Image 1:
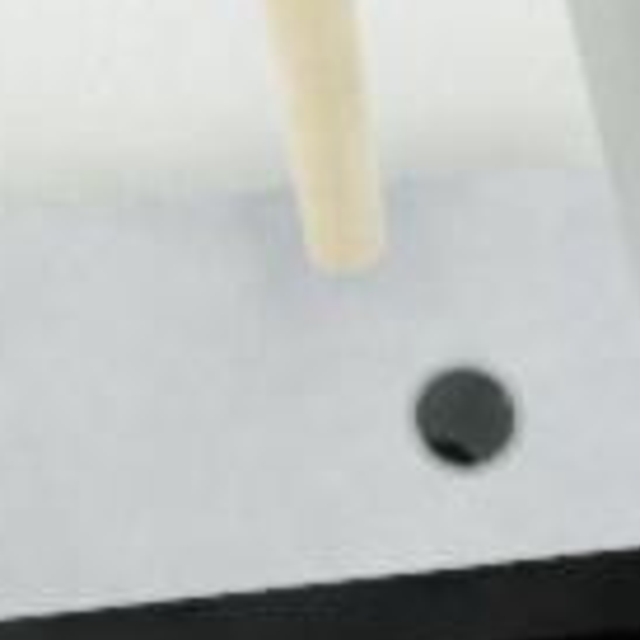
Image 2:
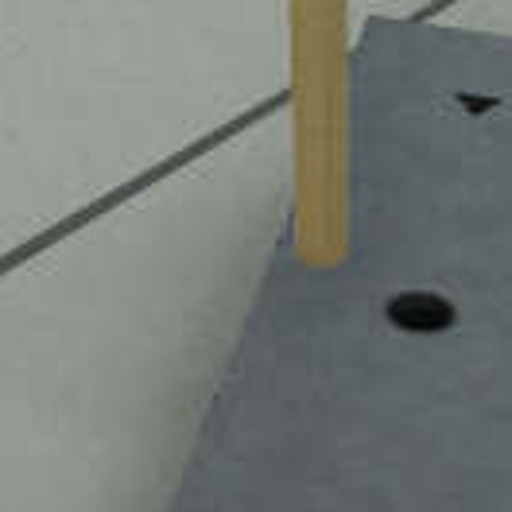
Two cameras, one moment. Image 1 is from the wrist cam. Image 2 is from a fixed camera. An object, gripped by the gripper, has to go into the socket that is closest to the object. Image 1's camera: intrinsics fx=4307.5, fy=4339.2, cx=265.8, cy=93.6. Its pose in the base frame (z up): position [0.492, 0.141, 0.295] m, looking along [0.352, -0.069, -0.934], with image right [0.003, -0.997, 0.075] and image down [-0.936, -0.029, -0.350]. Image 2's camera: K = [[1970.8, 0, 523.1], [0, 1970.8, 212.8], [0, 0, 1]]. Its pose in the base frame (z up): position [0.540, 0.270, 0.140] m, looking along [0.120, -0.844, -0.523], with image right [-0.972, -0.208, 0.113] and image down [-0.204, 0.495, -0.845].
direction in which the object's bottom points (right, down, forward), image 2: [-0.05, 0.77, 0.64]
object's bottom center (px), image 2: [322, 254]
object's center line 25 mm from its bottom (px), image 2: [319, 38]
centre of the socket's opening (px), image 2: [420, 312]
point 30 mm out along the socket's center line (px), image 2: [447, 49]
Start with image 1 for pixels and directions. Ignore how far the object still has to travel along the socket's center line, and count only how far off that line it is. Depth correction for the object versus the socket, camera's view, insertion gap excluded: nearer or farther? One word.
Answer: nearer
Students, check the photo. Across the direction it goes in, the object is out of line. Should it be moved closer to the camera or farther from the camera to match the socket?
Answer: Closer
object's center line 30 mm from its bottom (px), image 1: [318, 58]
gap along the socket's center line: 10.4 mm
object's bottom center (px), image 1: [345, 240]
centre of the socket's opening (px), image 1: [465, 416]
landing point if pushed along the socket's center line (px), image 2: [315, 342]
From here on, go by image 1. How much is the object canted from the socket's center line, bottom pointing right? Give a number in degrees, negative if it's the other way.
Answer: +8
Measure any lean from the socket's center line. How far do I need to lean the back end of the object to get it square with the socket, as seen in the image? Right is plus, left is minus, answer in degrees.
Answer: 8°
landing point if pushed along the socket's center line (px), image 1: [331, 291]
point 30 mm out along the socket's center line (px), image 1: [525, 273]
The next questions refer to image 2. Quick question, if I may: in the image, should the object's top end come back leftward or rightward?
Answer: It should come back 3° rightward.
